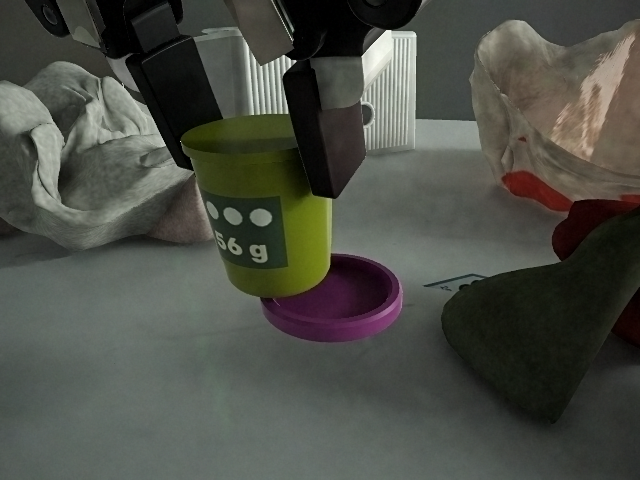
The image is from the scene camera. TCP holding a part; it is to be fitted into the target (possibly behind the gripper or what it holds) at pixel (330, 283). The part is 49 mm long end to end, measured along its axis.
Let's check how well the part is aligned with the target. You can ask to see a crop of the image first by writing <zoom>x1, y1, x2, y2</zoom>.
<zoom>90, 70, 440, 420</zoom>
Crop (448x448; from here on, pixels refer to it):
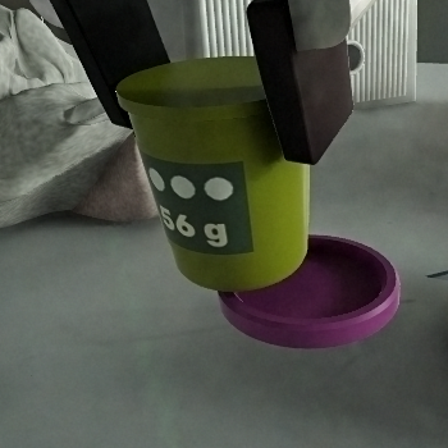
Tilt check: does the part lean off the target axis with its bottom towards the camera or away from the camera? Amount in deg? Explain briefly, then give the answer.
Bottom at (242, 253)
30 mm back along its center line: (231, 154)
If it were straight, that would be at (235, 150)
The difference has a component of 3.0 px towards the camera
At about 1.15 px/mm, that's 3.0 / 1.15 = 2.6 mm
Its back end leans asin(2.6 / 30) = 5° that way, so its bottom points away from the camera
So: Away, 5°
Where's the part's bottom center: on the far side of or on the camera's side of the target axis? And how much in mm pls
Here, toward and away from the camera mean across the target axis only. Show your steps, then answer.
Bottom at (242, 253), target at (307, 272)
Gap along the axis ≈ 3.7 mm
Pushed straight in, it lands at (242, 264)
Its miss has a component of 11.1 px away from the camera
Scale that way ≈ 1.76 px/mm
Offset = 11.1 / 1.76 = 6.3 mm
So: Far side, 6.3 mm
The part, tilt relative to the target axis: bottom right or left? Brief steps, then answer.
Bottom at (242, 253)
30 mm back along its center line: (231, 154)
If it were straight, that would be at (235, 150)
The difference has a component of 3.4 px left
At about 3.91 px/mm, that's 3.4 / 3.91 = 0.9 mm
Its back end leans asin(0.9 / 30) = 2° that way, so its bottom points right
So: Right
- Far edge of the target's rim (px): (302, 238)
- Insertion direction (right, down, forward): [0.02, 0.91, 0.40]
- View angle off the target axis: 60°
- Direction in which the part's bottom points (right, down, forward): [0.04, 0.87, 0.48]
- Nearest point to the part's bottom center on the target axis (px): (307, 261)
